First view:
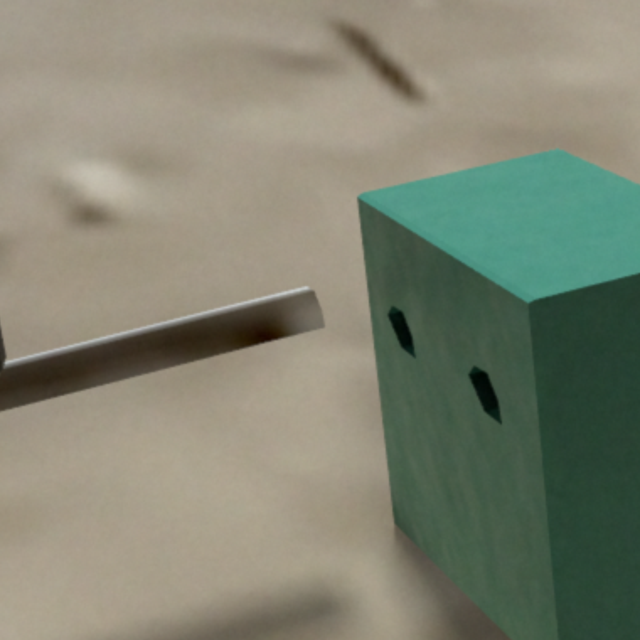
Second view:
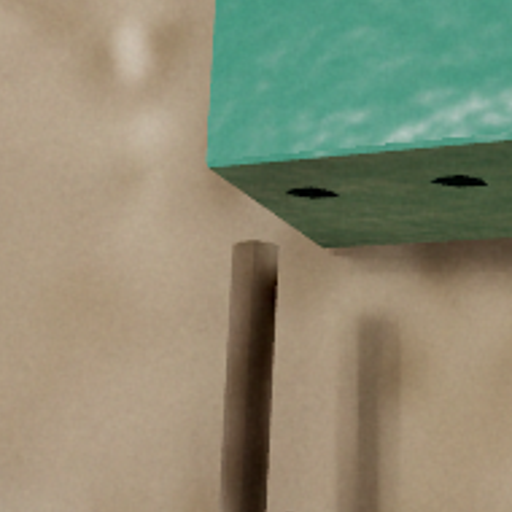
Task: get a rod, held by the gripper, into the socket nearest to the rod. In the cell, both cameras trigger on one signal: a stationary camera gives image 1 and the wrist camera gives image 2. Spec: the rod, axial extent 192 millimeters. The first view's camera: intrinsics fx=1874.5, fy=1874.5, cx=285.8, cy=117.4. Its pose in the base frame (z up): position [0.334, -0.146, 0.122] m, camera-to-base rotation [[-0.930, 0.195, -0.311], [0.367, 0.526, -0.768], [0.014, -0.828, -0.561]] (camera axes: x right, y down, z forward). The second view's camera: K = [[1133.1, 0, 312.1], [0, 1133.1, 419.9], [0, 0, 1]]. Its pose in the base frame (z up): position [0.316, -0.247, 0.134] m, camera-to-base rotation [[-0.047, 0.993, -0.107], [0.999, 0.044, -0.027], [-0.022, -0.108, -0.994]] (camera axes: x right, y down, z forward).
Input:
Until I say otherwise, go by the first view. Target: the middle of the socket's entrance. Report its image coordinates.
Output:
(400, 328)
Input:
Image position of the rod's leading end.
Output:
(315, 306)
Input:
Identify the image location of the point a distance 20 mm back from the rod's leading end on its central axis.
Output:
(84, 364)
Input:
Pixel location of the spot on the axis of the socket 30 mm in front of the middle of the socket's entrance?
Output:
(47, 417)
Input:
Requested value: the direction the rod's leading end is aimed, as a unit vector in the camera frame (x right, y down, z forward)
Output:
[0.93, -0.20, 0.30]
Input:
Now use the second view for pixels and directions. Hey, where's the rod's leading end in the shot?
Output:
(257, 243)
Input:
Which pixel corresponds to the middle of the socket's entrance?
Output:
(309, 193)
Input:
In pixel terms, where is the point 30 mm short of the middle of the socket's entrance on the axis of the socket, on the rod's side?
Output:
(295, 486)
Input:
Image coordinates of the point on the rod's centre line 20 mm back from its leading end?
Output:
(246, 439)
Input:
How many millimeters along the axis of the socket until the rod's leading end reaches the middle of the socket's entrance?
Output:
5.5 mm
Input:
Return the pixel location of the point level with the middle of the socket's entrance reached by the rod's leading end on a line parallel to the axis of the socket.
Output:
(260, 191)
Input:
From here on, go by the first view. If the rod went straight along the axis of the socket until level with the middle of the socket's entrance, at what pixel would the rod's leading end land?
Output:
(375, 291)
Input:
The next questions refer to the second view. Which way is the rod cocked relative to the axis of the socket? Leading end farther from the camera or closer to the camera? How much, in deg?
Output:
Closer, 1 degree
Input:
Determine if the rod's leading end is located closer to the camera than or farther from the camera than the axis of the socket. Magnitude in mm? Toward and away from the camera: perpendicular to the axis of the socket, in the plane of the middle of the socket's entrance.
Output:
Farther, 0.3 mm
